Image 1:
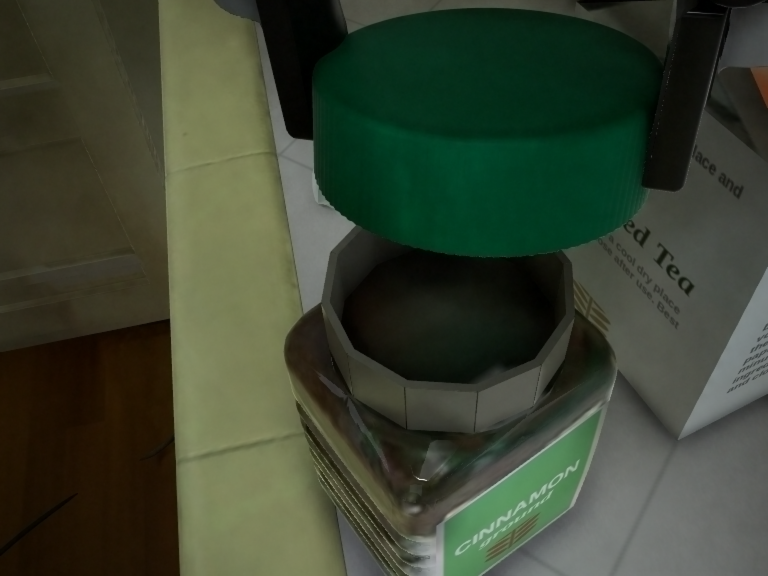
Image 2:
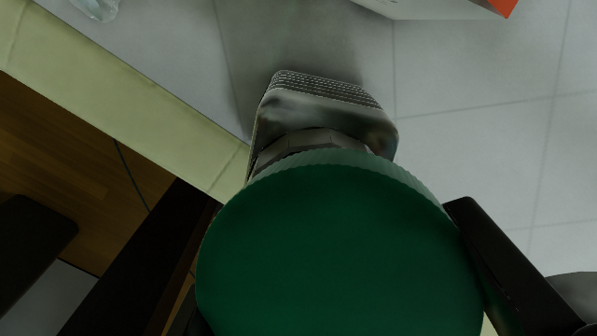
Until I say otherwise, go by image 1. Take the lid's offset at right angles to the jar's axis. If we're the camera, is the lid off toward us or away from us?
away from us

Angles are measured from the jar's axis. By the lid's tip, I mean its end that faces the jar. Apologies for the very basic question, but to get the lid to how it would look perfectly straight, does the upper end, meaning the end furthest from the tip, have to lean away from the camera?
No

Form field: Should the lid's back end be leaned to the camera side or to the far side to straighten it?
The back end should be leaned 15° to the camera side.

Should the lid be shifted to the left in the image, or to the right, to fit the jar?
It should be shifted to the left.

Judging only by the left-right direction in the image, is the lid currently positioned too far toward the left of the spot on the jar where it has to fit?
No

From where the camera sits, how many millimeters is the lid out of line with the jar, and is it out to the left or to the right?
5.7 mm, to the right
